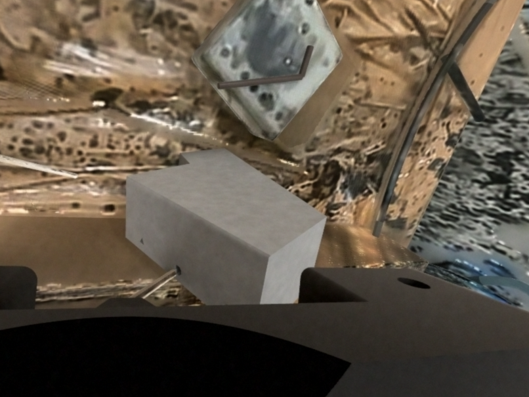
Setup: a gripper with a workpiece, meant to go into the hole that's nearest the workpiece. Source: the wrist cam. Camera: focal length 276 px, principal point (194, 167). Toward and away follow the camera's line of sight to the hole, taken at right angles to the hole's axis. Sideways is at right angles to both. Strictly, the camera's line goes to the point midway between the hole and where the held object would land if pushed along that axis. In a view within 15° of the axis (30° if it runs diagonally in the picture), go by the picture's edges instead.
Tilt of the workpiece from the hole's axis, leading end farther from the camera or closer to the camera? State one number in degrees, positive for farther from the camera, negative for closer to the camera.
7
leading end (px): (174, 271)
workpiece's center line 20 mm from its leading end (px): (144, 292)
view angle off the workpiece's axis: 51 deg
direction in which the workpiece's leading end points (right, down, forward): [0.61, -0.16, 0.78]
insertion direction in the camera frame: [0.72, -0.15, 0.68]
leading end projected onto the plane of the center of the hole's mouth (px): (177, 270)
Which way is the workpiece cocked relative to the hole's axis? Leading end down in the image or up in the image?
up
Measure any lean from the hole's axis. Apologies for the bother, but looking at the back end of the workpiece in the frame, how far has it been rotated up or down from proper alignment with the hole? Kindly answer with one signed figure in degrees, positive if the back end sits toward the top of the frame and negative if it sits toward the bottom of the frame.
-5°
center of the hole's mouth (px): (177, 270)
